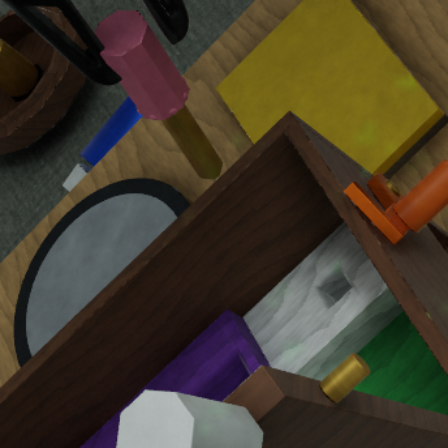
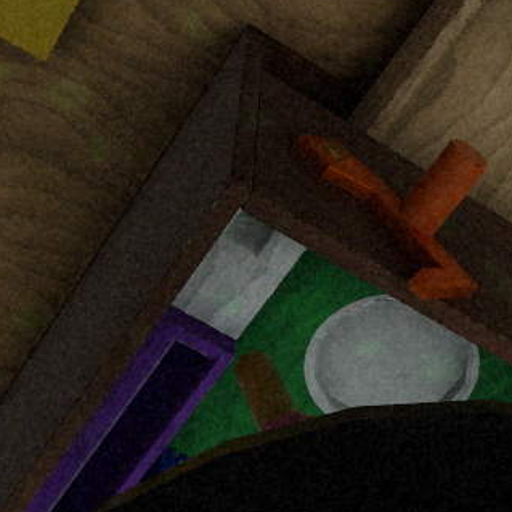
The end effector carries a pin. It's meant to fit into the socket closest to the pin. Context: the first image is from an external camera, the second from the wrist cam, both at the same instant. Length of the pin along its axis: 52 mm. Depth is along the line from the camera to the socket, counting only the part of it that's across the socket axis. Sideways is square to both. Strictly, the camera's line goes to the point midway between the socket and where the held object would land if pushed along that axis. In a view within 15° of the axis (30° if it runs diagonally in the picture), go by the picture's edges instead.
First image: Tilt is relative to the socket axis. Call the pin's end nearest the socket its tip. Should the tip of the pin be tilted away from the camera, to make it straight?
No

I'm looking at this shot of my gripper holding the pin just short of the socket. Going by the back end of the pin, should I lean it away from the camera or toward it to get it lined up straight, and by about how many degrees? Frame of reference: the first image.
Away from the camera, 10°

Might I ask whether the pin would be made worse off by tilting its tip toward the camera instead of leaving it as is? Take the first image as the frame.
No

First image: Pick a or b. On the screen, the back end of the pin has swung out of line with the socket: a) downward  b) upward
b

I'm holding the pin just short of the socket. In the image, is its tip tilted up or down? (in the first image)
Down

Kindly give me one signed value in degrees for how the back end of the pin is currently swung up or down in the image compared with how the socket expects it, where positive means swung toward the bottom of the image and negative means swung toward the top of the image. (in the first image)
-13°

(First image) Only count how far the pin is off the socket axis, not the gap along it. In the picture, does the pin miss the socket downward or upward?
It misses upward in the picture.
